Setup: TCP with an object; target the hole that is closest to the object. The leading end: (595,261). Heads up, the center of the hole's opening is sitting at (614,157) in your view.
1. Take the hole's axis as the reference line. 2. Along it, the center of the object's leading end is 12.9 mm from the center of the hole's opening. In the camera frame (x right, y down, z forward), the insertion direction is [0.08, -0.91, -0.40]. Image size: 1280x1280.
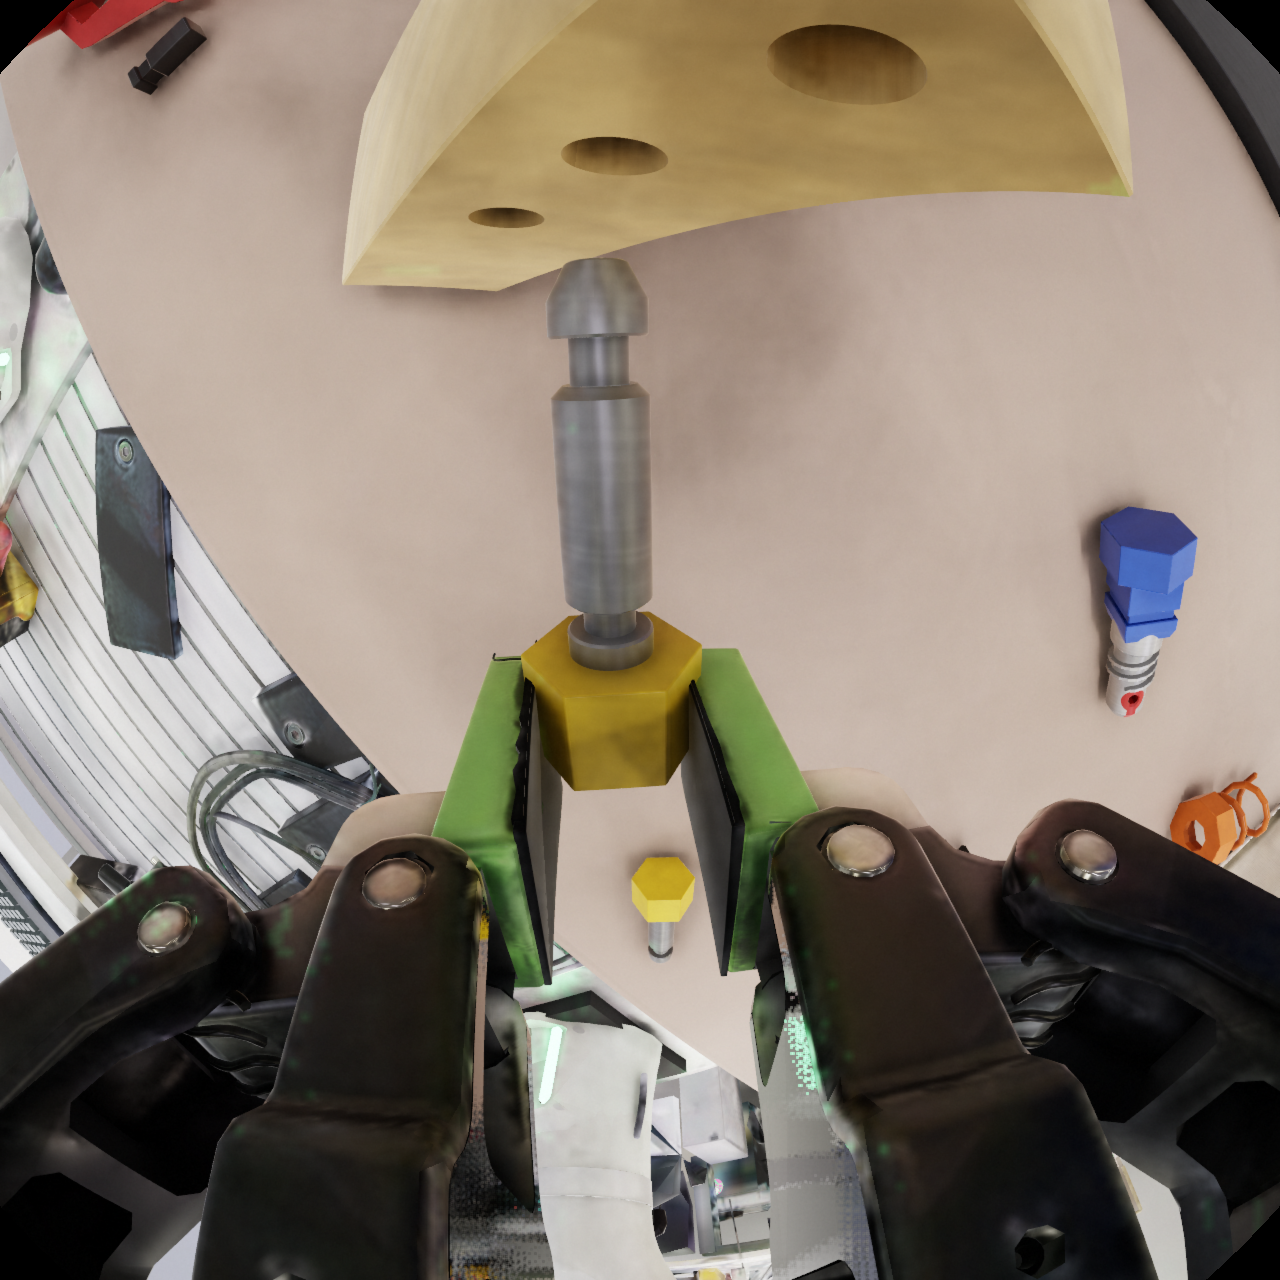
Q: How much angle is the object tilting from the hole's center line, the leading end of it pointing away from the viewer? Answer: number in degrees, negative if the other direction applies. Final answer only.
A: -5

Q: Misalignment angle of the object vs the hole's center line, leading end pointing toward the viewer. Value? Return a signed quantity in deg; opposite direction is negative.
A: +5

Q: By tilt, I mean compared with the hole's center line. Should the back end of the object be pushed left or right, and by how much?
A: Left, 6°

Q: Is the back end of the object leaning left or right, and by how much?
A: Right, 6°

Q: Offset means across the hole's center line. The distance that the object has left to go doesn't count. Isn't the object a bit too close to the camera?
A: Yes

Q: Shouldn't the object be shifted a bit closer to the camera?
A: No

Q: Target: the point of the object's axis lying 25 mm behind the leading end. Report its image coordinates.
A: (604,500)

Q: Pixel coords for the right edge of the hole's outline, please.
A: (667,162)

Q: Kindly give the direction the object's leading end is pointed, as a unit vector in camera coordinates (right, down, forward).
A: [-0.02, -0.87, -0.49]

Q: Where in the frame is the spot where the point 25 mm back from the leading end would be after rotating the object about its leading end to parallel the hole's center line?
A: (577,505)

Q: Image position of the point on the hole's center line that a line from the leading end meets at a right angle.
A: (603,267)

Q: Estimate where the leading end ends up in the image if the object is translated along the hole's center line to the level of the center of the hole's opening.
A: (607,146)
